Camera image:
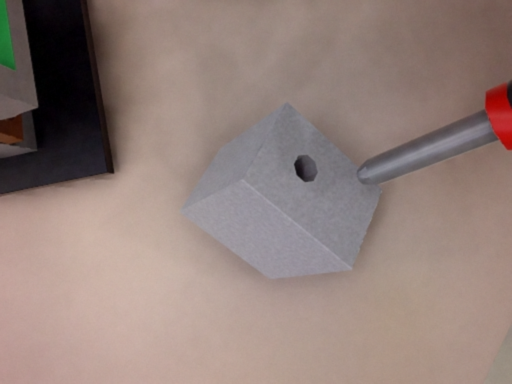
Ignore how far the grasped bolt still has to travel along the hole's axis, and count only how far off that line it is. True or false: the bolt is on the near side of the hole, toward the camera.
False

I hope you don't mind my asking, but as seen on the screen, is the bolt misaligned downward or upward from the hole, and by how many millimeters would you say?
Downward, 9.1 mm

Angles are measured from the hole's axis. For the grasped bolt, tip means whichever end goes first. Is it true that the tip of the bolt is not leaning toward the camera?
No

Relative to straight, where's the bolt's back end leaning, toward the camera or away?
It's leaning away from the camera.
